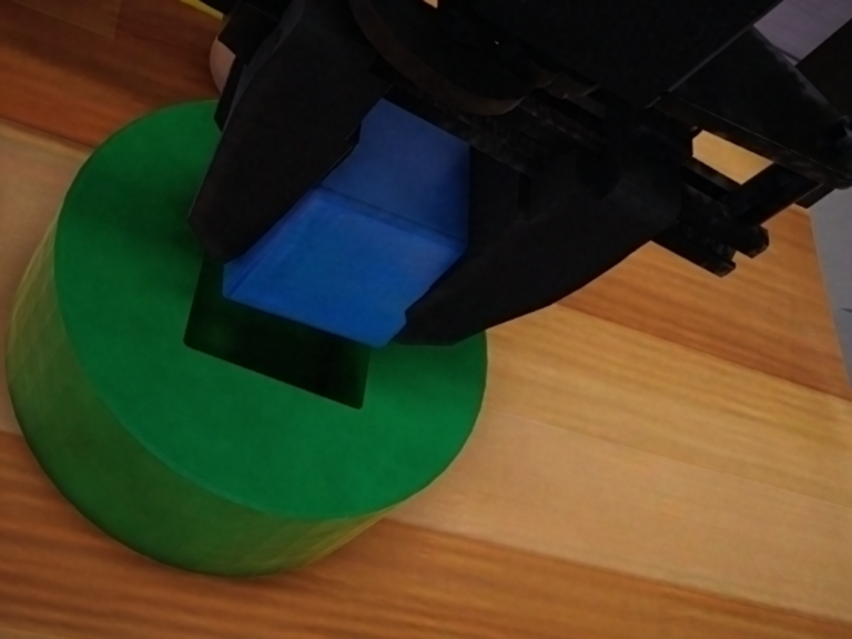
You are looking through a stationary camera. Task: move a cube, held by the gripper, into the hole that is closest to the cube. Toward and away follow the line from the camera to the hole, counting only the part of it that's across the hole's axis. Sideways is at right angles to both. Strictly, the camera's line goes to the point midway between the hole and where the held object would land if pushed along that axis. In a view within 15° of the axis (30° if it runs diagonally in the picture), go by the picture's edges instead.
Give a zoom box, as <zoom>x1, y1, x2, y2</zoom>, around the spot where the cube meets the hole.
<zoom>100, 30, 580, 510</zoom>
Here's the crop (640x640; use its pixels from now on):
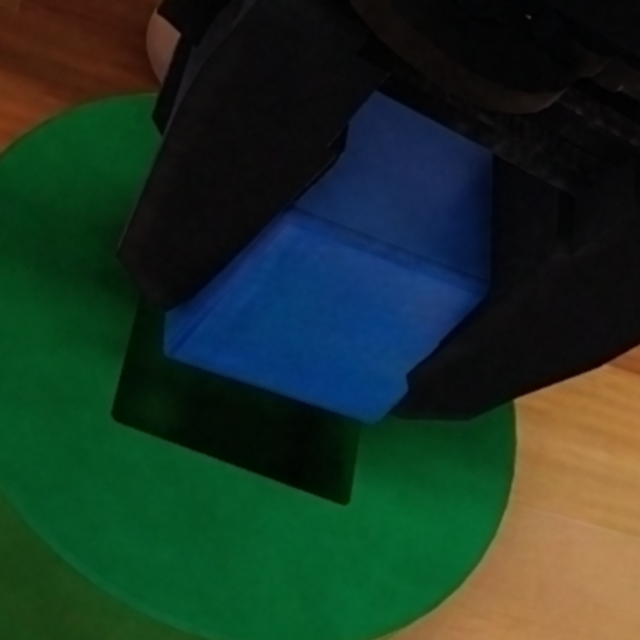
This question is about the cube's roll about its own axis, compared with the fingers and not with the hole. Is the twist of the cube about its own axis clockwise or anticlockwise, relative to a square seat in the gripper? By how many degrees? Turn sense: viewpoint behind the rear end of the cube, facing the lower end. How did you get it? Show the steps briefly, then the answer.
Across its lower end, its midline runs from [165, 255] to [370, 328]
Square in the fingers, that would run from [167, 245] to [370, 338]
So it's rolled about 6° anticlockwise
Final answer: 6 deg anticlockwise
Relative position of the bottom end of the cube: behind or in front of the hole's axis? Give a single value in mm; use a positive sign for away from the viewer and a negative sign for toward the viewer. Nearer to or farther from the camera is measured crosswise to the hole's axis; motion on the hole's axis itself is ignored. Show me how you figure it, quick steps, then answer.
Lower end at [271, 293], hole at [255, 350]
Gap along the axis ≈ 6.0 mm
Pushed straight in, it lands at [251, 316]
Its miss has a component of 22.9 px away from the viewer
Scale that way ≈ 6.23 px/mm
Offset = 22.9 / 6.23 = 3.7 mm
Final answer: 3.7
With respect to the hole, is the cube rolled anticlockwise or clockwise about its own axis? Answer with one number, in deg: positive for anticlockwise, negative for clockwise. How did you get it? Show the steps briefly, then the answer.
Across its lower end, its midline runs from [165, 255] to [370, 328]
Matched to the hole, that would run from [167, 244] to [370, 338]
So it's rolled about 7° anticlockwise
Final answer: 7
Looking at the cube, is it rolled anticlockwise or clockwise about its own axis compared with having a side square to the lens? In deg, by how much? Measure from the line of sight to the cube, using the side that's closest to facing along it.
31 deg anticlockwise
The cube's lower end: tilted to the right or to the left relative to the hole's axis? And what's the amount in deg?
1 deg left
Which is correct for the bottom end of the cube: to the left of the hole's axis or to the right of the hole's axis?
left
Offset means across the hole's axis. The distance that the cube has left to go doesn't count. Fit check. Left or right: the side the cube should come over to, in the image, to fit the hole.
Right
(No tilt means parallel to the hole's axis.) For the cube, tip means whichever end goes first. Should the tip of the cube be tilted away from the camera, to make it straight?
Yes
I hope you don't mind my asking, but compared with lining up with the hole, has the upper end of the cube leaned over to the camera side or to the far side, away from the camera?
Far side
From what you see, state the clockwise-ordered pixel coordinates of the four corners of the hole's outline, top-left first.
[164, 199], [380, 291], [349, 507], [109, 419]
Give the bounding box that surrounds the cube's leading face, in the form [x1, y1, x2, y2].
[159, 159, 374, 429]
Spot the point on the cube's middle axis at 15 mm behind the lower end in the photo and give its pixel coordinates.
[334, 223]
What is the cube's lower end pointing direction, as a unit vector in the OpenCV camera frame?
[-0.56, 0.50, 0.66]
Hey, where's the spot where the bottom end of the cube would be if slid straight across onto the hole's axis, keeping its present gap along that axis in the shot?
[275, 327]
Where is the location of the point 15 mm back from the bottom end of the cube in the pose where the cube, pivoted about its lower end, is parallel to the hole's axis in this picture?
[326, 229]
